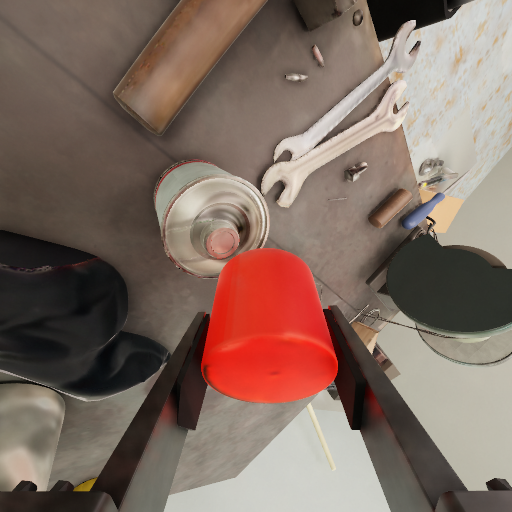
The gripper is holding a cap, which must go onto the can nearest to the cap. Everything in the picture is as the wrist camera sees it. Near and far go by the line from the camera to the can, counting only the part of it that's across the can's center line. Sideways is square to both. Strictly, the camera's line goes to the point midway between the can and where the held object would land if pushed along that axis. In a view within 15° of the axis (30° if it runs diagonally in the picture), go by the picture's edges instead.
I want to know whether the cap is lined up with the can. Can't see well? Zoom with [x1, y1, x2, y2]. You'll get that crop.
[160, 190, 370, 400]
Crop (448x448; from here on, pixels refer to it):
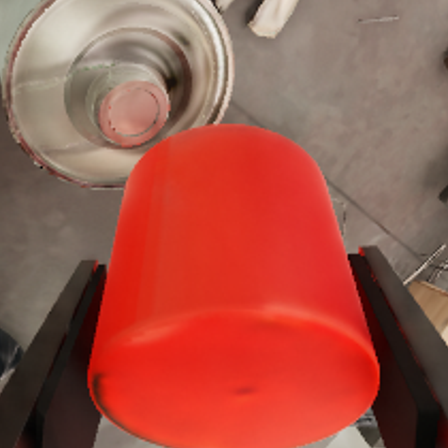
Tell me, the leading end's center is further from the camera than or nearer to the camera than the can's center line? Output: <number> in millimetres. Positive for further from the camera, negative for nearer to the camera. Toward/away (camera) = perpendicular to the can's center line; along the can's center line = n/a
27.7
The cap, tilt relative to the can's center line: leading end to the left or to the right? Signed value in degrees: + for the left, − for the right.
-24.5
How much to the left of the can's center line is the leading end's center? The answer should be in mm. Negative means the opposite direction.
-4.1
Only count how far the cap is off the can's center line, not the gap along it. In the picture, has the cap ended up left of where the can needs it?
No
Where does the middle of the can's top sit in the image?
[134, 113]
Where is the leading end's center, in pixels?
[225, 208]
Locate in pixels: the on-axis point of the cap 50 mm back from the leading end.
[232, 391]
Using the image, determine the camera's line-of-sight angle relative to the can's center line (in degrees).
31.0°
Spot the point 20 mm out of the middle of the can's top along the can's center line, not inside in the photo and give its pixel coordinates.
[159, 147]
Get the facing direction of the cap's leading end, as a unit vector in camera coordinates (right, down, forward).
[0.01, -0.58, 0.81]
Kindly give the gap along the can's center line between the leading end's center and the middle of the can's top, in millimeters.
23.4 mm
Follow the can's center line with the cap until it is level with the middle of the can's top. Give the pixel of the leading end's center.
[191, 165]
